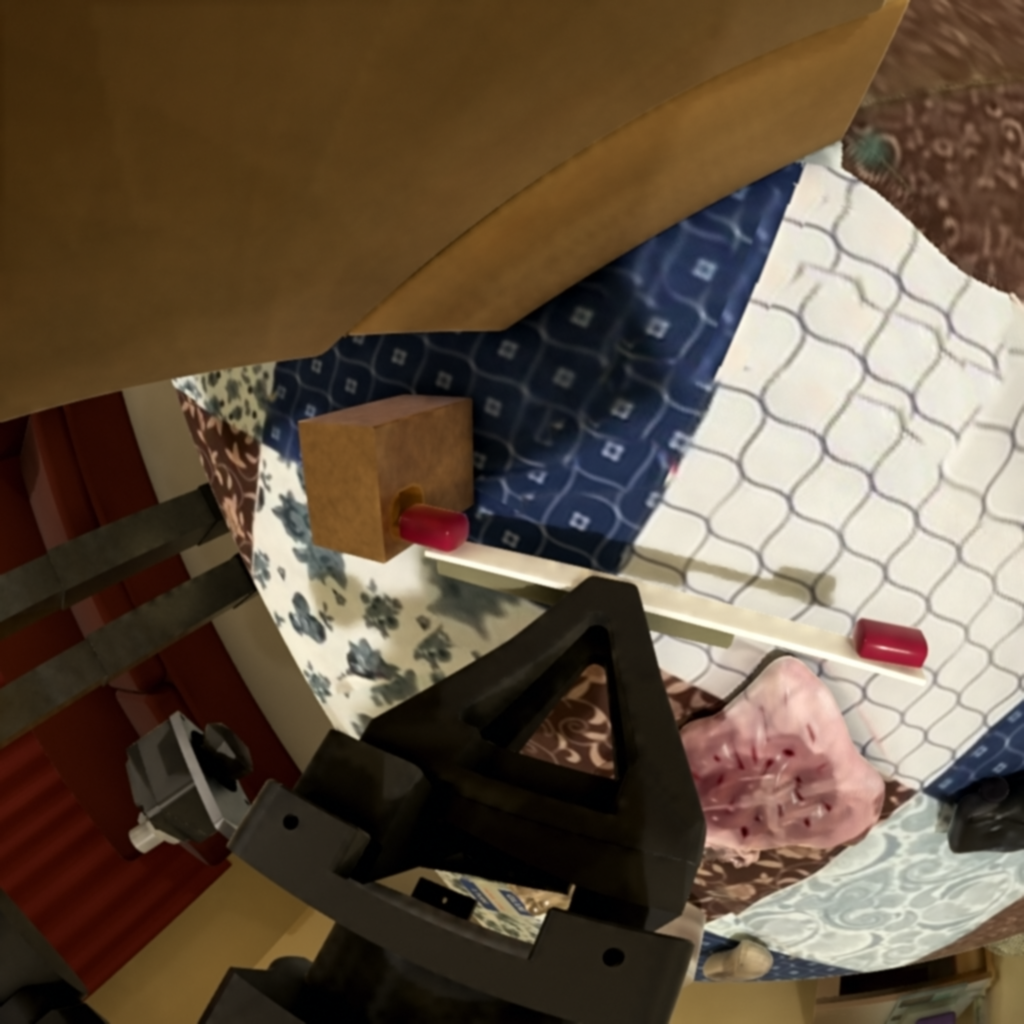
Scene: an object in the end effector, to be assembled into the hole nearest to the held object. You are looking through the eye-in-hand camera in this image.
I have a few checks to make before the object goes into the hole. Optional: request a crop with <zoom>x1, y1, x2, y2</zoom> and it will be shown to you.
<zoom>330, 400, 550, 620</zoom>
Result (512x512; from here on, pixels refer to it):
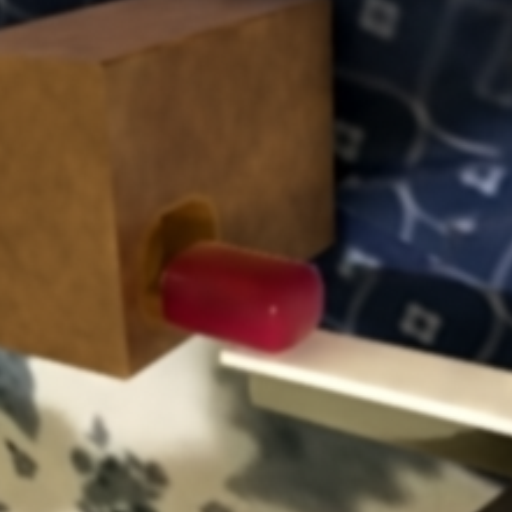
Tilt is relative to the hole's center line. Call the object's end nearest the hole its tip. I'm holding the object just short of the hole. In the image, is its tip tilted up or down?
Up
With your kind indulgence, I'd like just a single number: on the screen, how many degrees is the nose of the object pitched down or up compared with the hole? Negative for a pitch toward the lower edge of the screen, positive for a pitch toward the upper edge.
+3°
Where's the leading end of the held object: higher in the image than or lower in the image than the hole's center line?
Lower
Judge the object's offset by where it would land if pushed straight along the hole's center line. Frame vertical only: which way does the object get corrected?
Toward the top
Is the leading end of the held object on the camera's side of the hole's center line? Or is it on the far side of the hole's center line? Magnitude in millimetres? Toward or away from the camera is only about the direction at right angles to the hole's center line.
Camera's side, 4.6 mm
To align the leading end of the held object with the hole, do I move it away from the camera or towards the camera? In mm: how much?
Away, 4.6 mm
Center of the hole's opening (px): (180, 261)
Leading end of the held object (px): (182, 281)
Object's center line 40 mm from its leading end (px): (437, 348)
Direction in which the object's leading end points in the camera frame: [-0.91, -0.21, 0.36]
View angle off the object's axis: 58°
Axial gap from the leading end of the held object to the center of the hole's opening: 4.1 mm
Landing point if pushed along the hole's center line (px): (159, 276)
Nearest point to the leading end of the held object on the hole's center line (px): (202, 265)
